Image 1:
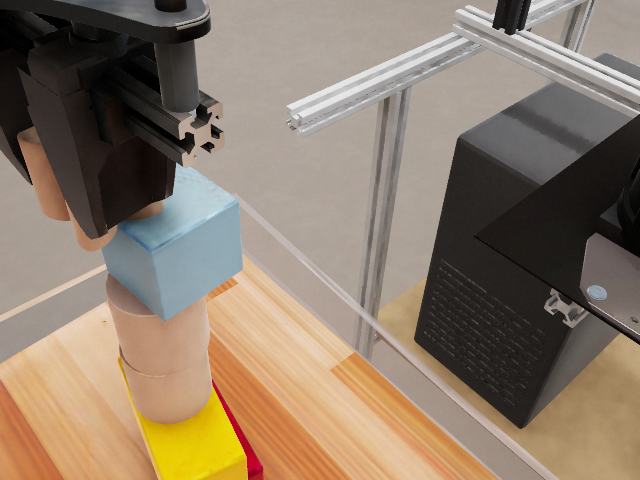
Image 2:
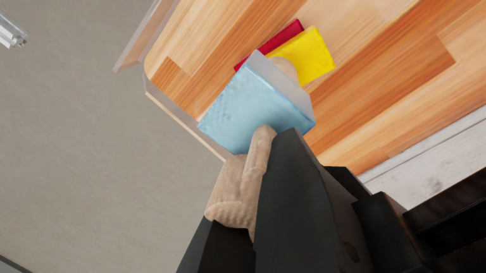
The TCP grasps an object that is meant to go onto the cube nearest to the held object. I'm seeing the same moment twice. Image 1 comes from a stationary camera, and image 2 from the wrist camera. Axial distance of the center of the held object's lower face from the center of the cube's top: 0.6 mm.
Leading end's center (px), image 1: (103, 207)
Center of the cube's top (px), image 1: (163, 199)
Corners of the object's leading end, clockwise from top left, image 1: (34, 208), (114, 166), (170, 206), (90, 255)
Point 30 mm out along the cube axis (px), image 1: (147, 106)
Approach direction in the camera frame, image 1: [-0.03, 0.72, 0.70]
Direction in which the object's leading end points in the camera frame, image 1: [-0.05, 0.71, 0.70]
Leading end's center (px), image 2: (268, 164)
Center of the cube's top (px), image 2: (252, 126)
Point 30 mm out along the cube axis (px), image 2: (236, 185)
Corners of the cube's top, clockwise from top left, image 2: (244, 62), (318, 125), (259, 175), (194, 127)
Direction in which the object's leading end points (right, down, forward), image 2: [0.16, -0.47, 0.87]
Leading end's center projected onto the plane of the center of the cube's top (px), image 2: (268, 163)
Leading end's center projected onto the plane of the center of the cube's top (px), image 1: (103, 209)
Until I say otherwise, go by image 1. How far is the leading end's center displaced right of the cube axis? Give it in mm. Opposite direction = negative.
-16.2
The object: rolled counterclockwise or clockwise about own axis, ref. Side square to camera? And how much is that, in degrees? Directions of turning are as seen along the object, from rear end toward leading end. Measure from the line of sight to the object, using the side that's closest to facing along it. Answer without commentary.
27° counterclockwise
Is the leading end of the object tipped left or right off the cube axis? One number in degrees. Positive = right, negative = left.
-1
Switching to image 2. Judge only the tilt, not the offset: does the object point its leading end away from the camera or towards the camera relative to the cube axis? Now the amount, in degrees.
1° away
